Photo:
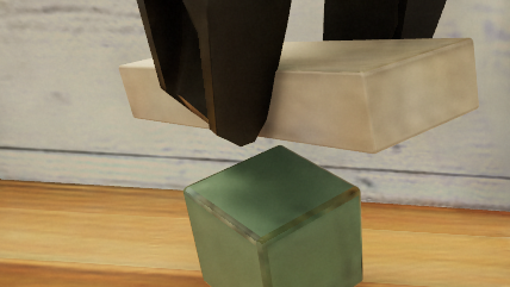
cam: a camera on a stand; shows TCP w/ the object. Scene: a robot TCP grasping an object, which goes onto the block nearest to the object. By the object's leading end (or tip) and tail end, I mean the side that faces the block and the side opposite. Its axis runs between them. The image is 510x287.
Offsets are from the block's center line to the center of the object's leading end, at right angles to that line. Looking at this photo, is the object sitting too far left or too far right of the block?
It's sitting too far right.
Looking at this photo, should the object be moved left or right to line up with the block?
It should be moved left.
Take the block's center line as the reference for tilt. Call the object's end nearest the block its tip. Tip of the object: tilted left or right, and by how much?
Right by 5°
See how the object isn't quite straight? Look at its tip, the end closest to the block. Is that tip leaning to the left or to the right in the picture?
Right
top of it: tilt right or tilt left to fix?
right
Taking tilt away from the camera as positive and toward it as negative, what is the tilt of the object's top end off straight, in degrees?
+15°
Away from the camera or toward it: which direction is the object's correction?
Toward the camera.
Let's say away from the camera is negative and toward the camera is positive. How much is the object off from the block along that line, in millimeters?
-10.3 mm
